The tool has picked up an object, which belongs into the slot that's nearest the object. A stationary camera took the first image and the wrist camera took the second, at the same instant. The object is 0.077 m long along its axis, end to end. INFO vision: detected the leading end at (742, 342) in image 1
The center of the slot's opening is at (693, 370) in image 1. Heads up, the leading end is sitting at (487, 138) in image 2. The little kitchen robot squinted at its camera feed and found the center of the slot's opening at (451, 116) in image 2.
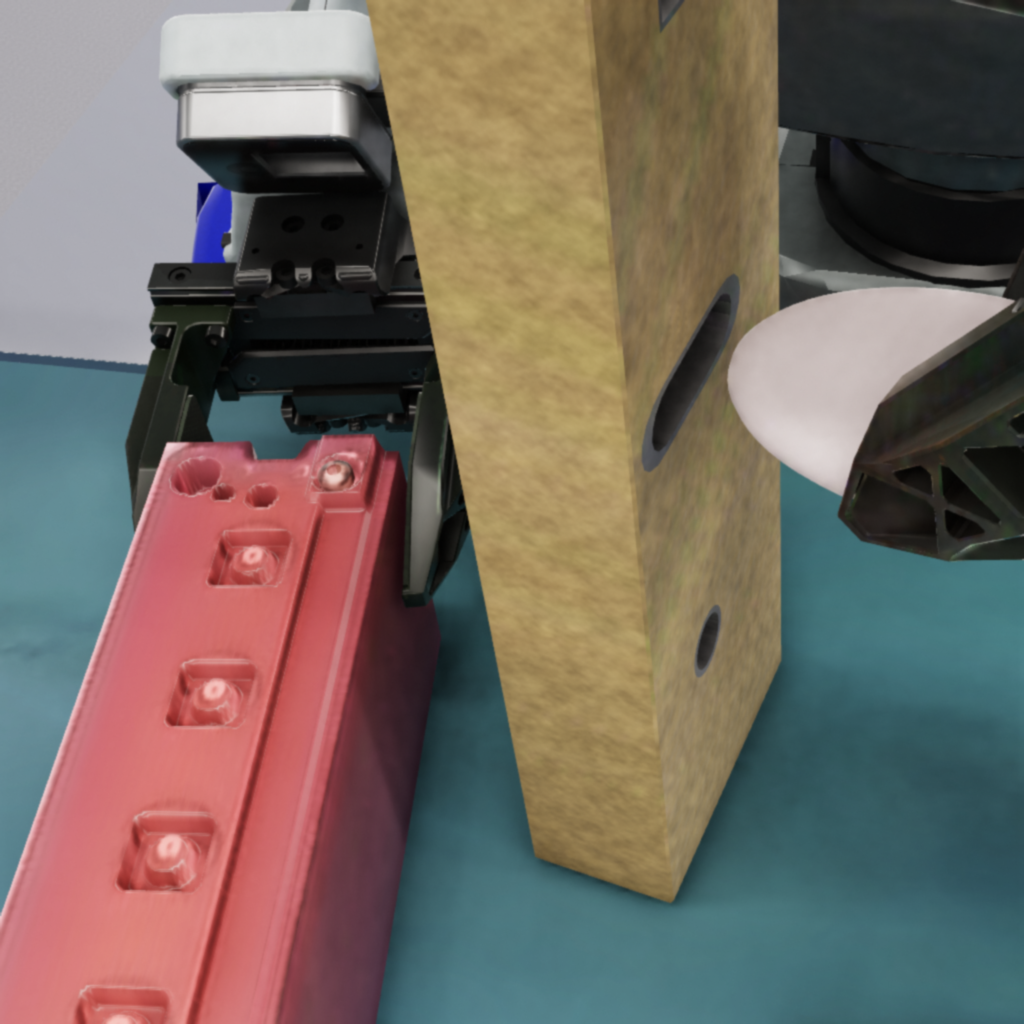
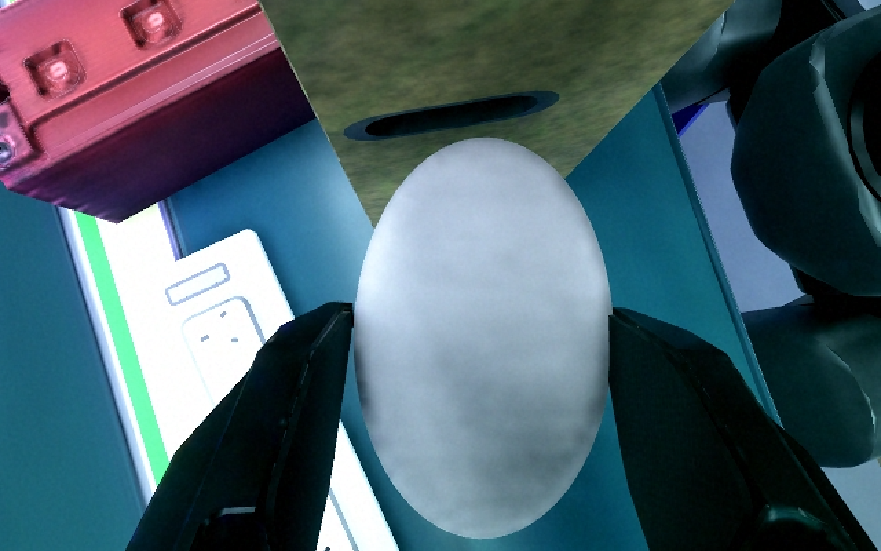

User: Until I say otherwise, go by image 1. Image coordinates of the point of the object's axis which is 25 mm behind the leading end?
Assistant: (875, 380)

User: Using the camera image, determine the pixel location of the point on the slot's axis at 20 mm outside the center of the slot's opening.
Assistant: (806, 393)

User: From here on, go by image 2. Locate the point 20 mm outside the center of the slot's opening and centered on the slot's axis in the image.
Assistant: (468, 208)

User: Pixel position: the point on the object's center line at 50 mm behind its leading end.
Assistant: (482, 386)

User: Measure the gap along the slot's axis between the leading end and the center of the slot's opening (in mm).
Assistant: 7 mm

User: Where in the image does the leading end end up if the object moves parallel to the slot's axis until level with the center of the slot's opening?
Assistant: (481, 106)

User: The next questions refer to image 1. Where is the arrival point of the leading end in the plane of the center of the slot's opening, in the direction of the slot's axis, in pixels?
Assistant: (705, 334)

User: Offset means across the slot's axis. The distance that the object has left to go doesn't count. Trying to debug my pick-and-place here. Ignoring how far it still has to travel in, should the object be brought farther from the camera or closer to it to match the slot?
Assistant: Closer

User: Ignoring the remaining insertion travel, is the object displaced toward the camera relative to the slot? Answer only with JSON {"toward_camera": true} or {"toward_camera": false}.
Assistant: {"toward_camera": false}

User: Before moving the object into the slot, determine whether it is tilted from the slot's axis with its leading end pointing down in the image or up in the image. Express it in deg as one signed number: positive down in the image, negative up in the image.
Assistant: -4

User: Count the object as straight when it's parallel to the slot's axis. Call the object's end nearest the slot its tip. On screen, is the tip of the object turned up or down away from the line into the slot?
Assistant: up

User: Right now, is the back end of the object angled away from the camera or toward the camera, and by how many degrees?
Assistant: Toward the camera, 12 degrees

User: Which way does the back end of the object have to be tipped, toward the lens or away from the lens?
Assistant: Away from the lens

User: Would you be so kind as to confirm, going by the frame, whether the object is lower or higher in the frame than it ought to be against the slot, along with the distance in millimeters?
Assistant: Higher, 6 mm

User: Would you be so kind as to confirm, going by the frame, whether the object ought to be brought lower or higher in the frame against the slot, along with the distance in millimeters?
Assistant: Lower, 6 mm

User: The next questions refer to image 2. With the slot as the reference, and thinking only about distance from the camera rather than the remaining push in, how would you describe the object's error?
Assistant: Closer to the camera than the target

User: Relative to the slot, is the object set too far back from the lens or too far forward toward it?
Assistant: Too far forward toward the lens, 2 mm.

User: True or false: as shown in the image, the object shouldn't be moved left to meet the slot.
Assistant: False

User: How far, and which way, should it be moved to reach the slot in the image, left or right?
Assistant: 6 mm left
